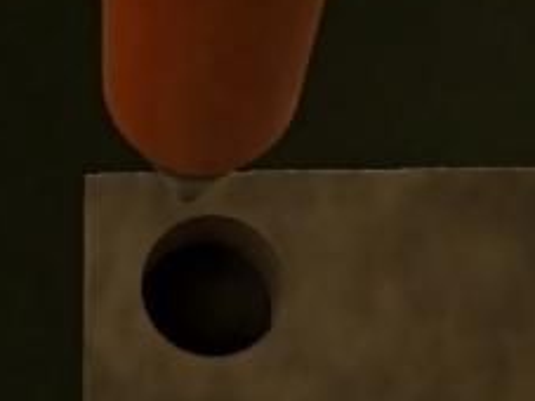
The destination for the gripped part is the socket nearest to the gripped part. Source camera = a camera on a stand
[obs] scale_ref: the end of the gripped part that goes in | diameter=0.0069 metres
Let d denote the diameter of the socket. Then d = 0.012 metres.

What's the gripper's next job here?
Swing the gripped part's tail end 5° toward the bottom of the picture, pivoting on its leading end. Shift the gripped part 4 mm right and 2 mm toward the bottom of the picture. Then guide it straight in.
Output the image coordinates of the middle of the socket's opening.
[213, 285]
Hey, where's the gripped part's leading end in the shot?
[187, 192]
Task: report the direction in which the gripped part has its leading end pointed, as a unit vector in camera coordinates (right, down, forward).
[-0.07, 0.23, 0.97]
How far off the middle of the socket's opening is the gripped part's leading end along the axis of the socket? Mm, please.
Hard to tell when looking along the axis: about 15 to 33 mm. A side view would settle it.
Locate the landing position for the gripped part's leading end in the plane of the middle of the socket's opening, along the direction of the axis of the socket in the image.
[171, 262]
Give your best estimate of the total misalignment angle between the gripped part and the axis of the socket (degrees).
5°
